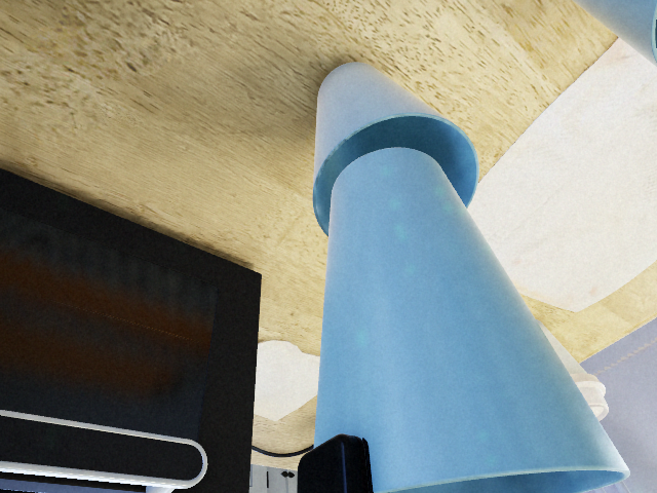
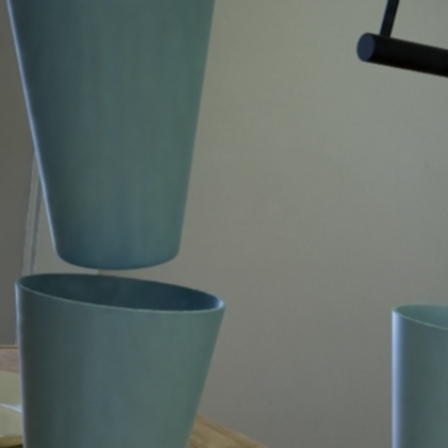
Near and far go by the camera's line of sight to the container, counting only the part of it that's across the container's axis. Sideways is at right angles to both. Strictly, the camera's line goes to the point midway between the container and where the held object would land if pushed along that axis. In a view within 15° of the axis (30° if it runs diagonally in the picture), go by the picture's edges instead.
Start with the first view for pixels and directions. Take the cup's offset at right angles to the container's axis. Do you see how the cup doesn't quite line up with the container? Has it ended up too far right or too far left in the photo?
It's ended up too far left.
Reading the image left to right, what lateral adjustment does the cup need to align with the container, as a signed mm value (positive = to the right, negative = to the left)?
+3.5 mm
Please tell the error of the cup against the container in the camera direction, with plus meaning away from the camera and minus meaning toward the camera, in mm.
-15.7 mm
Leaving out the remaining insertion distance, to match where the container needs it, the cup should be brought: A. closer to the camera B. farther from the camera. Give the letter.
B
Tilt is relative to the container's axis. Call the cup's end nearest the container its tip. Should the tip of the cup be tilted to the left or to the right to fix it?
The tip should be tilted to the left.
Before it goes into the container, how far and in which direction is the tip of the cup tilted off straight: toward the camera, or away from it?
9° toward the camera
